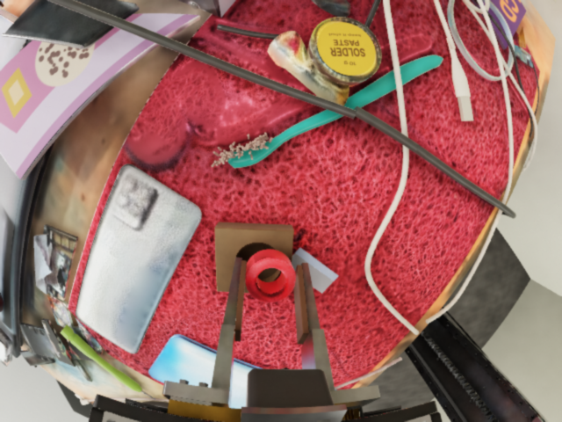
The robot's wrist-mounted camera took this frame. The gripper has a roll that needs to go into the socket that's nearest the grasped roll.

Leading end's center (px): (268, 270)
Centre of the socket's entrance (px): (258, 264)
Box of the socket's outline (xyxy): [234, 242, 281, 285]
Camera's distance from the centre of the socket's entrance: 17.3 cm
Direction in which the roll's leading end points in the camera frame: [-0.14, -0.20, 0.97]
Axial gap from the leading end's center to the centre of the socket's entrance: 5.1 mm
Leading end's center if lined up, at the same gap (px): (257, 267)
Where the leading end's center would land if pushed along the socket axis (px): (268, 267)
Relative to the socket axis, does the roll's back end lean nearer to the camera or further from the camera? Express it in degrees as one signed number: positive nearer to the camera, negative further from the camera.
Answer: 0.9
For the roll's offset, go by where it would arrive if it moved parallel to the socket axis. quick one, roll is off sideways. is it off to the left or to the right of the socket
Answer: to the right
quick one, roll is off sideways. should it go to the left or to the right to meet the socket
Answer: to the left
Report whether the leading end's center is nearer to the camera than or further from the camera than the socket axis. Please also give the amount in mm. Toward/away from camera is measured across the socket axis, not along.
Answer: 2.0 mm further
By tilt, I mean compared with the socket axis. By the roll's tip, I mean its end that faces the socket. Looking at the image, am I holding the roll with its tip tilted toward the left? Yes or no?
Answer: Yes
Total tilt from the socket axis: 4.9°
